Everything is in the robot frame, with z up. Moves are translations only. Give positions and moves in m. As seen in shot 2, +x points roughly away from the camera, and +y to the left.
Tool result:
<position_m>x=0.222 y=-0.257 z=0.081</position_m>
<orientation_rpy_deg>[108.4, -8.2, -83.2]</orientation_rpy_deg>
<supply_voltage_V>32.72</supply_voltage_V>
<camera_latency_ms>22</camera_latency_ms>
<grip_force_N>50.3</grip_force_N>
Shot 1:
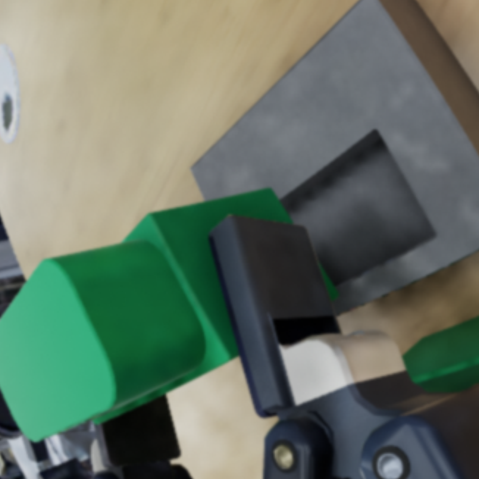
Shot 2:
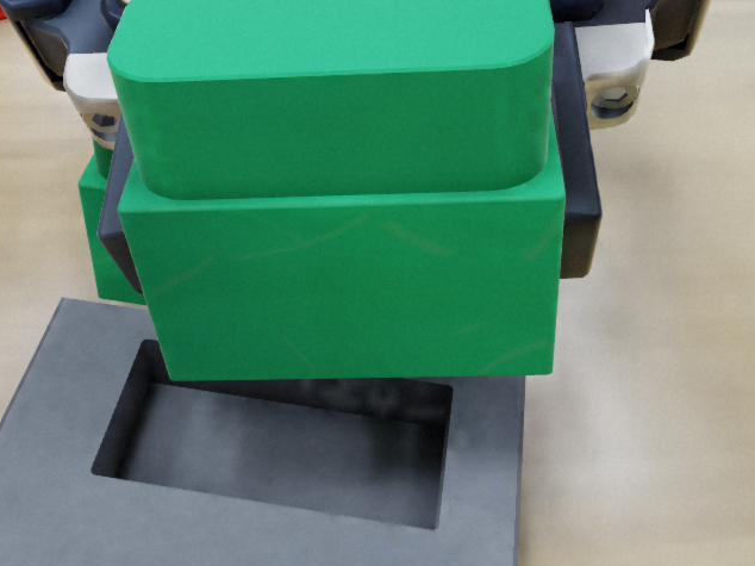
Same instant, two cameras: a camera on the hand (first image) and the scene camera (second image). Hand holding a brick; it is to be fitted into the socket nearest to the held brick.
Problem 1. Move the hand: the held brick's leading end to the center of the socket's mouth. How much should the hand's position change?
x=-0.005 y=0.014 z=-0.032
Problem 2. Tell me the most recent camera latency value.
22 ms
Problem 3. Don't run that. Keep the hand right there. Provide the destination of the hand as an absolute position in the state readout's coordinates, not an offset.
x=0.222 y=-0.257 z=0.081
